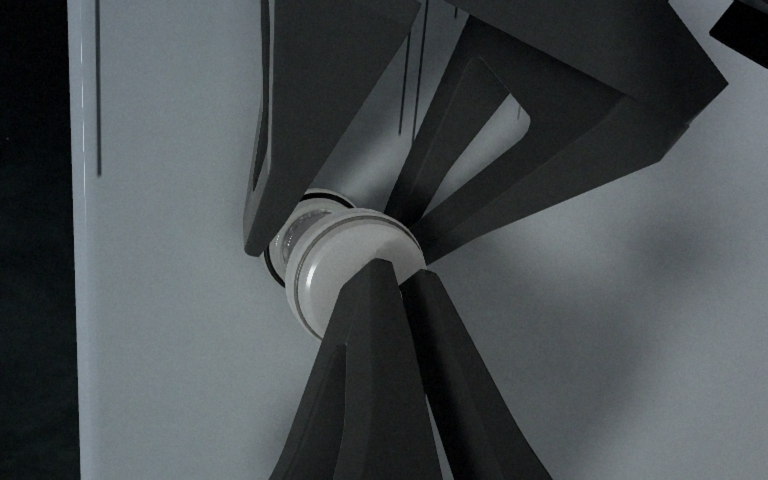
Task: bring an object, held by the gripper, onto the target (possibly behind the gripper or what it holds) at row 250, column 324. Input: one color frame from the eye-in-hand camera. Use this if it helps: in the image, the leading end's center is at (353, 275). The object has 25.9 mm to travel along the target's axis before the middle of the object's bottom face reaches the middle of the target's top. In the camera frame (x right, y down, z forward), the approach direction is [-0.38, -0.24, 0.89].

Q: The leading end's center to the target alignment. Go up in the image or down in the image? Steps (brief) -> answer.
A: Leading end at (353, 275), target at (324, 250)
Gap along the axis ≈ 25.9 mm
Pushed straight on, it lands at (318, 246)
Its miss has a component of 5.1 px up in the image
Scale that way ≈ 3.79 px/mm
Offset = 5.1 / 3.79 = 1.3 mm
So: down
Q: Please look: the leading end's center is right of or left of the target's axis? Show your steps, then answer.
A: Leading end at (353, 275), target at (324, 250)
Gap along the axis ≈ 25.9 mm
Pushed straight on, it lands at (318, 246)
Its miss has a component of 5.5 px left
Scale that way ≈ 3.81 px/mm
Offset = 5.5 / 3.81 = 1.4 mm
So: left
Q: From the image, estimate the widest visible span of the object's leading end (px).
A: 139 px
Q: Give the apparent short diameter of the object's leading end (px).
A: 125 px
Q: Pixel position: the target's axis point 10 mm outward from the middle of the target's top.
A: (336, 261)
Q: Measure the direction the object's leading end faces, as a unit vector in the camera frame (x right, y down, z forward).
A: [-0.36, -0.22, 0.91]
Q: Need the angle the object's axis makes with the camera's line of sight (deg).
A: 25°
